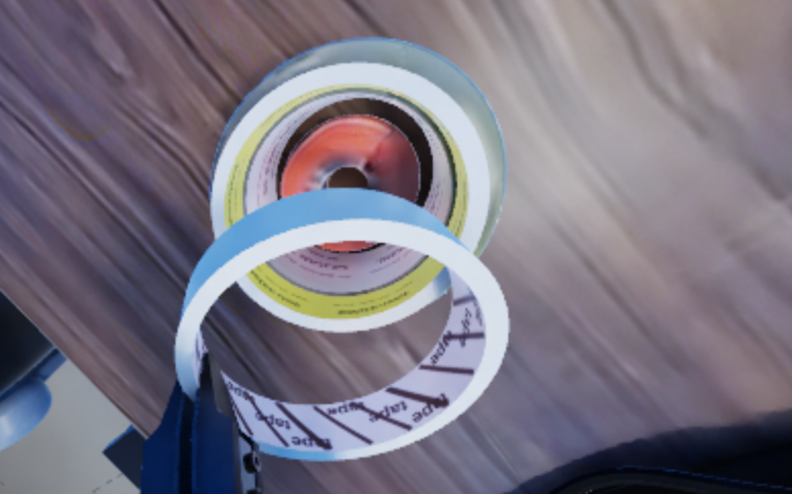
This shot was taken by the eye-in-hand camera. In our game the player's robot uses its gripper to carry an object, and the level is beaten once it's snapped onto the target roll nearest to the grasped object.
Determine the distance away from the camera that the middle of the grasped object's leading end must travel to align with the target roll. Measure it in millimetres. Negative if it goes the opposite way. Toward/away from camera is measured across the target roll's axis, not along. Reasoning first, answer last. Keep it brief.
Leading end at (319, 323), target roll at (332, 216)
Gap along the axis ≈ 22.2 mm
Pushed straight on, it lands at (327, 298)
Its miss has a component of 80.7 px away from the camera
Scale that way ≈ 2.55 px/mm
Offset = 80.7 / 2.55 = 31.6 mm
So: -31.6
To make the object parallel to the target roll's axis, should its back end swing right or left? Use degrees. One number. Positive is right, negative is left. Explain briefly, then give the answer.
Leading end at (319, 323)
20 mm back along its center line: (329, 363)
If it were straight, that would be at (311, 352)
The difference has a component of 21.6 px right
At about 3.38 px/mm, that's 21.6 / 3.38 = 6.4 mm
Its back end leans asin(6.4 / 20) = 19° that way, so its leading end points left
So: -19
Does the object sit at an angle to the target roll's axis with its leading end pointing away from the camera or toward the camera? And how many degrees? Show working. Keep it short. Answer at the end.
Leading end at (319, 323)
20 mm back along its center line: (329, 363)
If it were straight, that would be at (311, 352)
The difference has a component of 5.6 px away from the camera
At about 2.74 px/mm, that's 5.6 / 2.74 = 2.0 mm
Its back end leans asin(2.0 / 20) = 6° that way, so its leading end points toward the camera
So: toward, 6 deg
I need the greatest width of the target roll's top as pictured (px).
285 px
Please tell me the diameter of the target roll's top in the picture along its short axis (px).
262 px
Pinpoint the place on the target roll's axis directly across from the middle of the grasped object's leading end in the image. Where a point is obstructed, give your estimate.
(325, 231)
